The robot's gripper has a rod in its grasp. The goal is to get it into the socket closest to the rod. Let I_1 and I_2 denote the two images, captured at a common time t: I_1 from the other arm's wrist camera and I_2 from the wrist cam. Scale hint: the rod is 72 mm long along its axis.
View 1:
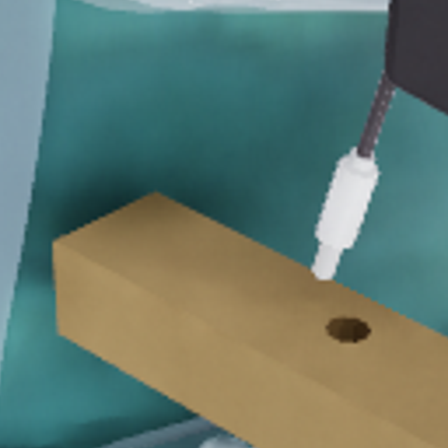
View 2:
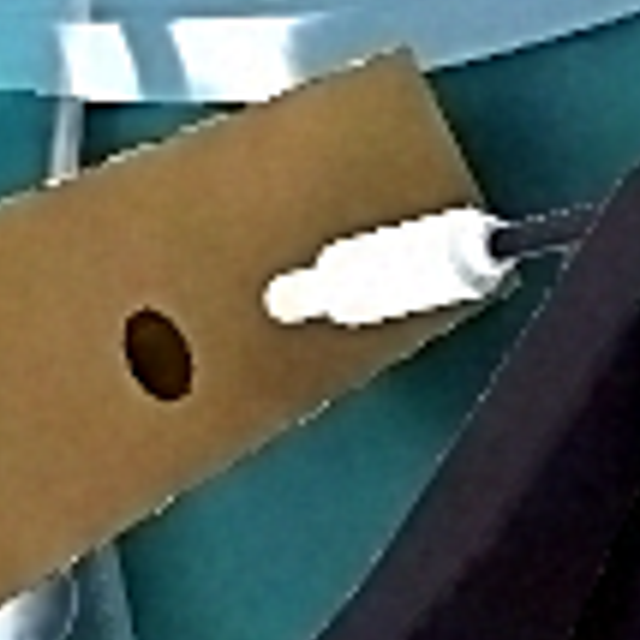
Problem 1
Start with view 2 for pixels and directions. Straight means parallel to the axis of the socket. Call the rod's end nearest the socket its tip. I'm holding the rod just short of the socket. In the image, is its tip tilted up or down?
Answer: Up
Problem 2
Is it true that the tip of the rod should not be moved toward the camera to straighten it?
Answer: No
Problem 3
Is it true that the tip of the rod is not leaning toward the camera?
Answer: Yes
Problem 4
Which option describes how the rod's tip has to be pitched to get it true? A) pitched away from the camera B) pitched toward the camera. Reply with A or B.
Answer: B
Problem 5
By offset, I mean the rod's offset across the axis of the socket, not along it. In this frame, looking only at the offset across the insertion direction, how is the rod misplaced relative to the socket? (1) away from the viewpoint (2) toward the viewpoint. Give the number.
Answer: 1
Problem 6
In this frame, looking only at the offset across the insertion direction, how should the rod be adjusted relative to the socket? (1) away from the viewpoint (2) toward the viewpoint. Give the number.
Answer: 2
